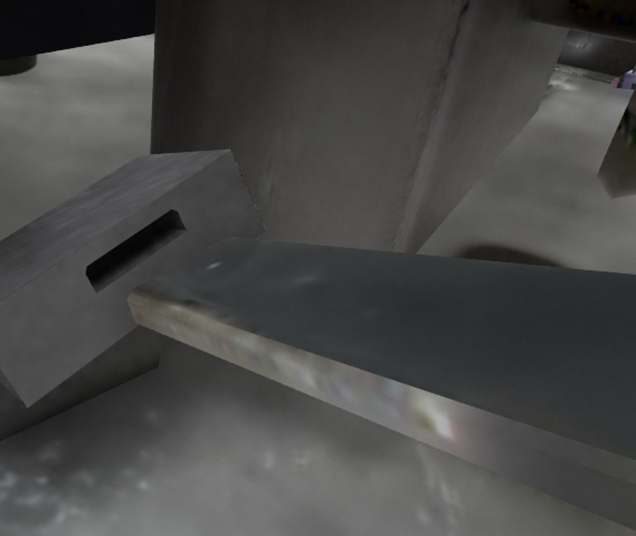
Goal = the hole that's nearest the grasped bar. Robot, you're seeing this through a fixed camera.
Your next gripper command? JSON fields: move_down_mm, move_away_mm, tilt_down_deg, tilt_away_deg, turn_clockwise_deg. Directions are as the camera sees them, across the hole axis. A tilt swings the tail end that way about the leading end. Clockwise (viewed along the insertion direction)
{"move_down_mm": -3.3, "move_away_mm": 5.2, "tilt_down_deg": 1, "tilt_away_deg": 0, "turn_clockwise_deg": -7}

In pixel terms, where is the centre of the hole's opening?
x=136, y=249

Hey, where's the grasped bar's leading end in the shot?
x=180, y=276

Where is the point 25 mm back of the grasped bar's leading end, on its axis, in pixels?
x=270, y=295

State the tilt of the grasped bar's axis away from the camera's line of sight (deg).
31

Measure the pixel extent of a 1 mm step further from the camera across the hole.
4.2

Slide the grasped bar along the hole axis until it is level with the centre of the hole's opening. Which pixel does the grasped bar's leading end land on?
x=111, y=259

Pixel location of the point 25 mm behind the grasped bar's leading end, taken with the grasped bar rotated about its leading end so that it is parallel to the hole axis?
x=269, y=298
